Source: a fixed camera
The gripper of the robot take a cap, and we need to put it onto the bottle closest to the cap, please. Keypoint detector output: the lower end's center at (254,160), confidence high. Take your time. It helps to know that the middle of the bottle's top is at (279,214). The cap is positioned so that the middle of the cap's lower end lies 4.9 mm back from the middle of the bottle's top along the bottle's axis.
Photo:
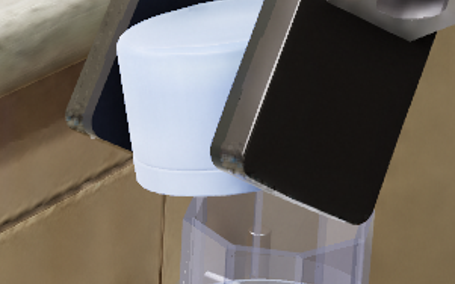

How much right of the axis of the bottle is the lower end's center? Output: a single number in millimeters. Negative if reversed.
-3.7
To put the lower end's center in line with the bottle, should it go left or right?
Right
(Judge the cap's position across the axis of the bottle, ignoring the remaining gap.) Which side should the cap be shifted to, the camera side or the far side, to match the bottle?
The camera side, 5.0 mm.
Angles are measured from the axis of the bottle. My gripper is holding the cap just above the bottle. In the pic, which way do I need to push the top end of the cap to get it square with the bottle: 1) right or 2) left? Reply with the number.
1
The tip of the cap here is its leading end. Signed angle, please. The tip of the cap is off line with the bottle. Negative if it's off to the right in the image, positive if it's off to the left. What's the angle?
-12.5°
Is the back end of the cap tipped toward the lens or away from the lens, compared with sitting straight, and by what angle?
Away from the lens, 8.9°
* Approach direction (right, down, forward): [-0.07, 0.91, 0.40]
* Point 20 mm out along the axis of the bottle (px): (289,67)
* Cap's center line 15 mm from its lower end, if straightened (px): (260,51)
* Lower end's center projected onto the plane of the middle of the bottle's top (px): (251,195)
